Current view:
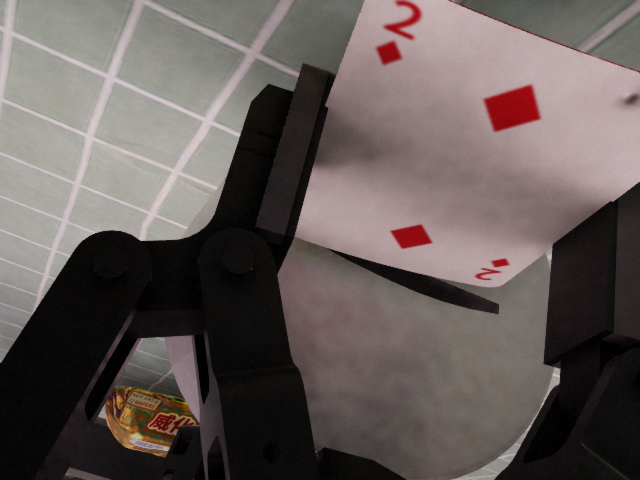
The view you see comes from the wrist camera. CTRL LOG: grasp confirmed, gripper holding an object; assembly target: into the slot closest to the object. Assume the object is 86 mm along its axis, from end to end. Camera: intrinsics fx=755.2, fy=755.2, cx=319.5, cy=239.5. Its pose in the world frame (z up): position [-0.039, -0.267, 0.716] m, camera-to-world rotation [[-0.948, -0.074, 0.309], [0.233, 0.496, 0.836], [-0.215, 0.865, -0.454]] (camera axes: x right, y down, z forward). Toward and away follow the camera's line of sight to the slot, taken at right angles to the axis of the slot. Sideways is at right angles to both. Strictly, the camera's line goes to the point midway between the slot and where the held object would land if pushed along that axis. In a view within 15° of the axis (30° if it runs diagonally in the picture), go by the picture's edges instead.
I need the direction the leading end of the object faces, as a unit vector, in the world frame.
[0.44, 0.90, -0.02]
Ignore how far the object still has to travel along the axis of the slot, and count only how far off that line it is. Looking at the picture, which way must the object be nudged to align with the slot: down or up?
Down
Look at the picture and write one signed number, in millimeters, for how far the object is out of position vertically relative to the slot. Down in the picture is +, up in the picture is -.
-5 mm
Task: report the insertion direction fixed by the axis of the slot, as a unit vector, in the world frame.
[0.63, 0.77, 0.00]
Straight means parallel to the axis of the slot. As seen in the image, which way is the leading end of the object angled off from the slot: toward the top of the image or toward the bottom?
bottom
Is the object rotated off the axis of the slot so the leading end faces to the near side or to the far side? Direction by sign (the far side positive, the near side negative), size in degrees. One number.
+9.8
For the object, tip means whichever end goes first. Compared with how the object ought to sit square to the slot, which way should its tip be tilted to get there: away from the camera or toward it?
Toward it
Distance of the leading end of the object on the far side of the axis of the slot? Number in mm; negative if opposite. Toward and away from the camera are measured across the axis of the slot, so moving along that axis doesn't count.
-8
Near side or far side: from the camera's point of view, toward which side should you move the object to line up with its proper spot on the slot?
Far side
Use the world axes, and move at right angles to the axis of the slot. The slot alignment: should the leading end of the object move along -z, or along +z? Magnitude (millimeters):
3 mm -z
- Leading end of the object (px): x=388, y=262
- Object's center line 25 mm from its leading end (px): x=422, y=220
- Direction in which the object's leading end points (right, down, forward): [-0.20, 0.39, 0.90]
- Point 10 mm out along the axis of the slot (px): x=423, y=263
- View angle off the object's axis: 27.6°
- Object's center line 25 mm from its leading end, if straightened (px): x=446, y=226
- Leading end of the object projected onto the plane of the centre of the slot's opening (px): x=371, y=273
